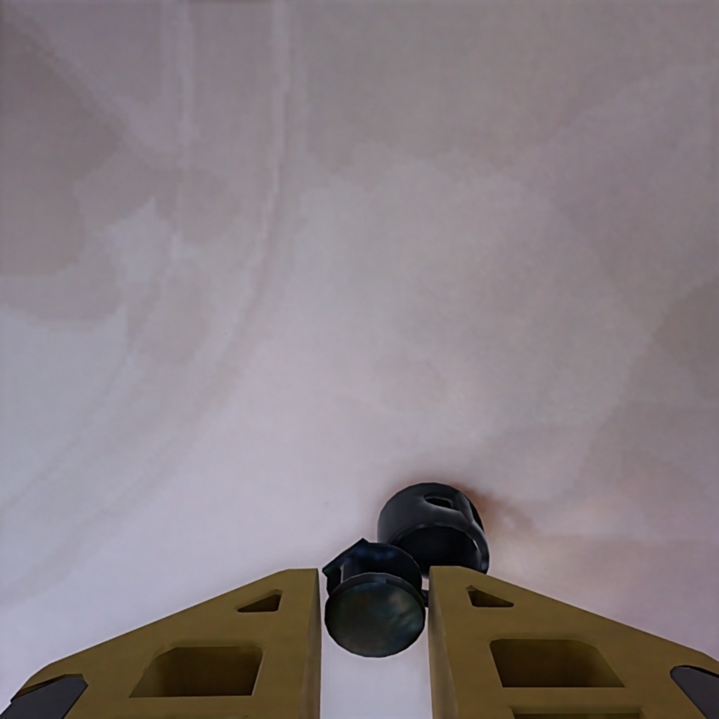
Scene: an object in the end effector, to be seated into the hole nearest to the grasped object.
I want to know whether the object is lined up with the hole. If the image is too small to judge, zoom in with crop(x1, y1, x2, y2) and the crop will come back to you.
crop(230, 309, 640, 719)
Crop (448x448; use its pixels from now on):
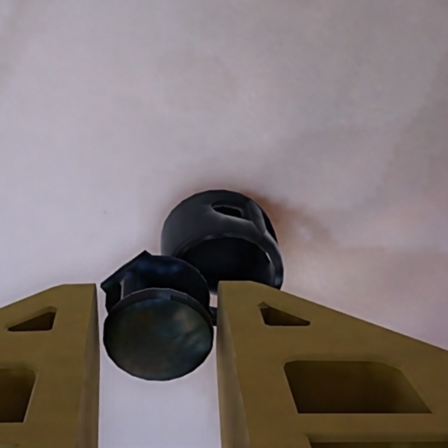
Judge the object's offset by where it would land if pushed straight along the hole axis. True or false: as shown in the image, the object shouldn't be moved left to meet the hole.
True
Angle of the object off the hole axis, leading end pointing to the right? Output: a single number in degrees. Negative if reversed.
1
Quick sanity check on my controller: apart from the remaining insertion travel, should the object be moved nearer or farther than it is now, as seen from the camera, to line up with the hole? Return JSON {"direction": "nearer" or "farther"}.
{"direction": "farther"}
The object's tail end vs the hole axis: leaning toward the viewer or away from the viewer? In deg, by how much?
Away, 1 degree
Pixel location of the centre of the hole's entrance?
x=224, y=280
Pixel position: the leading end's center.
x=157, y=296
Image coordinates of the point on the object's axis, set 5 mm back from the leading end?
x=158, y=324
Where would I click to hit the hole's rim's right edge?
x=274, y=274
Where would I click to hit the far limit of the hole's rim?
x=228, y=320
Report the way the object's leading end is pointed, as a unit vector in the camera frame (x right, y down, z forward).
[0.00, -0.38, 0.93]
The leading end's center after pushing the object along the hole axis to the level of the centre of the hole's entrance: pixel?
x=156, y=271
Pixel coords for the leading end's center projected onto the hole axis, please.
x=229, y=305
